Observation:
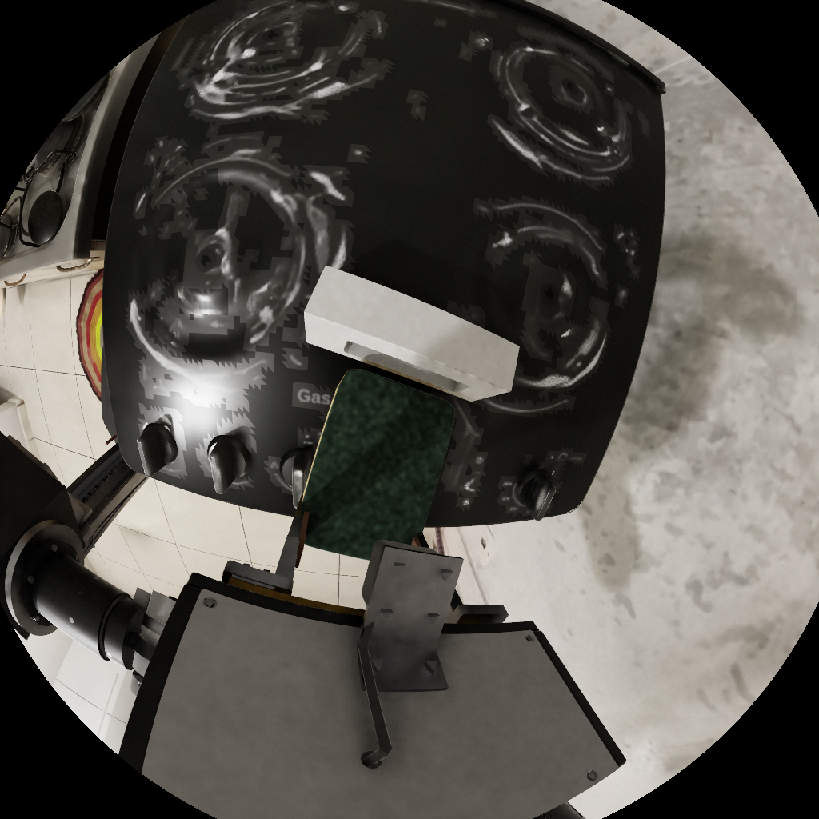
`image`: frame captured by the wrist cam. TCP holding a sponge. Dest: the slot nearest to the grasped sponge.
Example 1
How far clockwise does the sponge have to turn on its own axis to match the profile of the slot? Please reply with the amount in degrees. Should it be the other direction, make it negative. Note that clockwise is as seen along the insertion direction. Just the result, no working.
-1
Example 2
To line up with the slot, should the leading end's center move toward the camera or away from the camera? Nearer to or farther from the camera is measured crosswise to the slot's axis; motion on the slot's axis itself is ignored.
toward
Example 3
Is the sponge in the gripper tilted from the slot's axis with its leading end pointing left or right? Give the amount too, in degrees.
0°
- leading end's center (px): [401, 386]
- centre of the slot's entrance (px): [406, 368]
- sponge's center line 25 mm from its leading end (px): [389, 424]
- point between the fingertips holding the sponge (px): [358, 522]
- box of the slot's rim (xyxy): [343, 339, 471, 392]
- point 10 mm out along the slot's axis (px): [401, 383]
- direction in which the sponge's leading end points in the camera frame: [0.28, -0.94, 0.17]
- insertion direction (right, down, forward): [0.28, -0.94, 0.18]
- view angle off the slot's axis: 73°
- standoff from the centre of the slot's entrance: 7.8 mm
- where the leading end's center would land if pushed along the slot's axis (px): [405, 374]
